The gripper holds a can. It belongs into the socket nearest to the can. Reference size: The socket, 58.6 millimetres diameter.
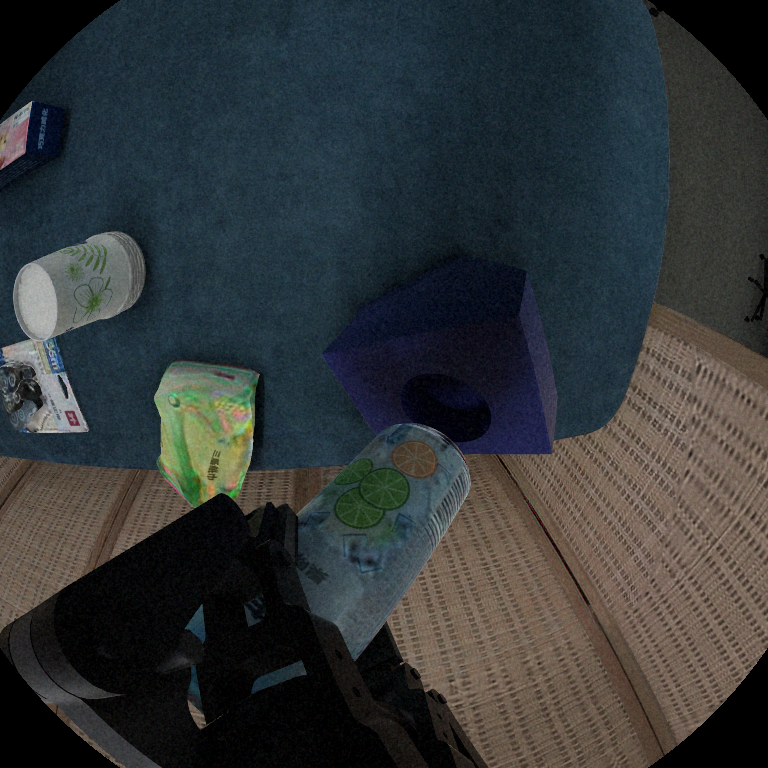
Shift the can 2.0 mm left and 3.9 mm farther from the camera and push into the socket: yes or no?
No. Tilt the can's tail end 10 degrees right and 10 degrees farther from the camera, pivoting on its leading end. Then make that move, and push it straight in.
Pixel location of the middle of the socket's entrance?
(444, 411)
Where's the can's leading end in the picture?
(425, 461)
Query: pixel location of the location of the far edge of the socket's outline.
(433, 436)
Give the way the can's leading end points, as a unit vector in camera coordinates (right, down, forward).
[0.55, -0.46, 0.70]
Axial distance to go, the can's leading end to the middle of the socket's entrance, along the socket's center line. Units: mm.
40.0 mm
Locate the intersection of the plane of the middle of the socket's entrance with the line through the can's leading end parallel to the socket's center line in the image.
(449, 408)
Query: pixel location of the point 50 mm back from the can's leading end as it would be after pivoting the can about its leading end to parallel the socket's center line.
(385, 546)
